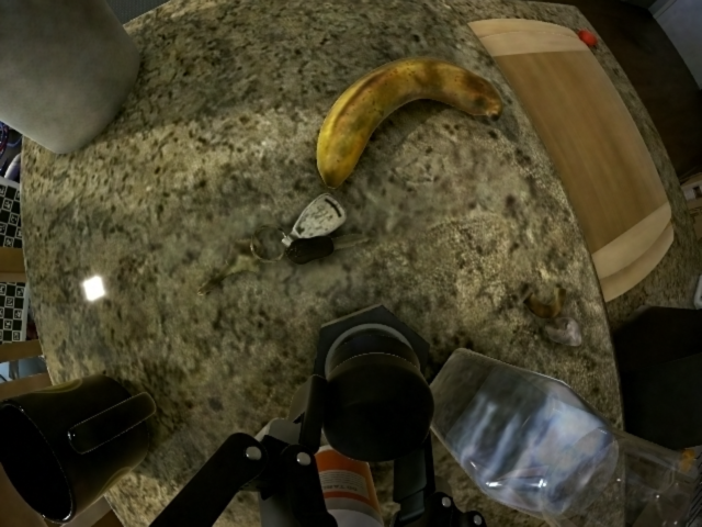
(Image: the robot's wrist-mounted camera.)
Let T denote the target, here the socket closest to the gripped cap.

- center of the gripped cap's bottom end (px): [373, 372]
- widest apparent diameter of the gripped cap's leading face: 92 px
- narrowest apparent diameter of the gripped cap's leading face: 70 px
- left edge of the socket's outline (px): [329, 369]
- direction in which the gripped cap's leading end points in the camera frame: [0.03, -0.34, 0.94]
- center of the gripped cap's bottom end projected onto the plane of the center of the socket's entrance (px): [368, 363]

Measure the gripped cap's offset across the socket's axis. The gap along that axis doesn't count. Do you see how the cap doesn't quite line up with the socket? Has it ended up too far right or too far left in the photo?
It's ended up too far left.

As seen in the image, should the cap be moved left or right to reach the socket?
Right

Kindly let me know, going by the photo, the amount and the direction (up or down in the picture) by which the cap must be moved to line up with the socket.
Down, 4 mm

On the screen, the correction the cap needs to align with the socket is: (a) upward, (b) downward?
(b) downward

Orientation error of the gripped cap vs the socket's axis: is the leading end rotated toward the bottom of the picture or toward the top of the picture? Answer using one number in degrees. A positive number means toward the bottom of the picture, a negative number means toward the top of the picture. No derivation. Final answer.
-26

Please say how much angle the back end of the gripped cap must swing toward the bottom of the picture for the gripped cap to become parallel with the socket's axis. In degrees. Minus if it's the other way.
-26
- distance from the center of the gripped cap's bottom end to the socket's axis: 4 mm
